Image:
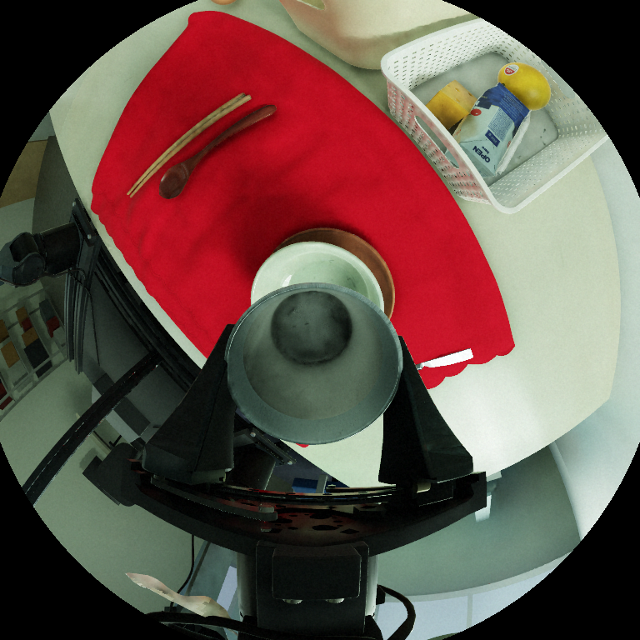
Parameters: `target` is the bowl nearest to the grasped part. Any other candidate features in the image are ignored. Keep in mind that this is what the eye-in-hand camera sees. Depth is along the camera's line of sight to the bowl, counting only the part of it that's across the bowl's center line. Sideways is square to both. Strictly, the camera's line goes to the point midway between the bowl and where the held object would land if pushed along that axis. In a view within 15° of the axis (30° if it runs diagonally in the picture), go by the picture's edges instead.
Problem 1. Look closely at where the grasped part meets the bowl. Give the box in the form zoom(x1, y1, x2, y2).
zoom(140, 100, 500, 460)
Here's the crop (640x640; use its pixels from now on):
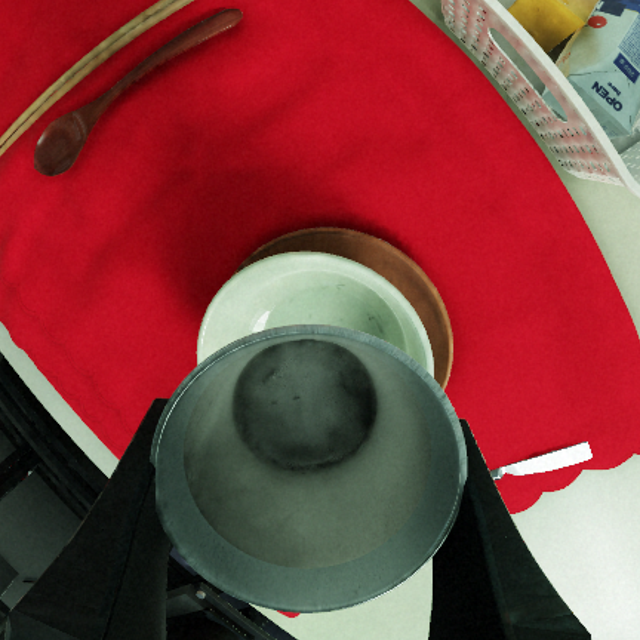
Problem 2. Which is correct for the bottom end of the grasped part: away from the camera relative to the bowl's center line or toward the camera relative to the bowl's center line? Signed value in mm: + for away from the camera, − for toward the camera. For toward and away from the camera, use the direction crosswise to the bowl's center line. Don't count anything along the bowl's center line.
-10.9
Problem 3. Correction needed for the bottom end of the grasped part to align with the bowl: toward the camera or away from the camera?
Away
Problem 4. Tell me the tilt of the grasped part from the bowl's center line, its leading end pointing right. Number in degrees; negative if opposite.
-7
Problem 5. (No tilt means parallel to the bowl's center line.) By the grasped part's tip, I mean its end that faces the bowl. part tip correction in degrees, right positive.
7
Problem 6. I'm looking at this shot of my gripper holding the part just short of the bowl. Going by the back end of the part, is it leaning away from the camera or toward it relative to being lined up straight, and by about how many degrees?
Toward the camera, 19°
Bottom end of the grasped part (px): (304, 405)
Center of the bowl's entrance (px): (308, 376)
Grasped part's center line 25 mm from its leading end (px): (305, 424)
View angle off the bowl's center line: 28°
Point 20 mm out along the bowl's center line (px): (299, 394)
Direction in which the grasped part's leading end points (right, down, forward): [-0.05, -0.22, 0.97]
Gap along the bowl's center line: 45.3 mm
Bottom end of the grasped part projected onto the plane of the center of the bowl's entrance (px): (324, 363)
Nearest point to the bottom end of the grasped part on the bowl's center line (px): (285, 420)
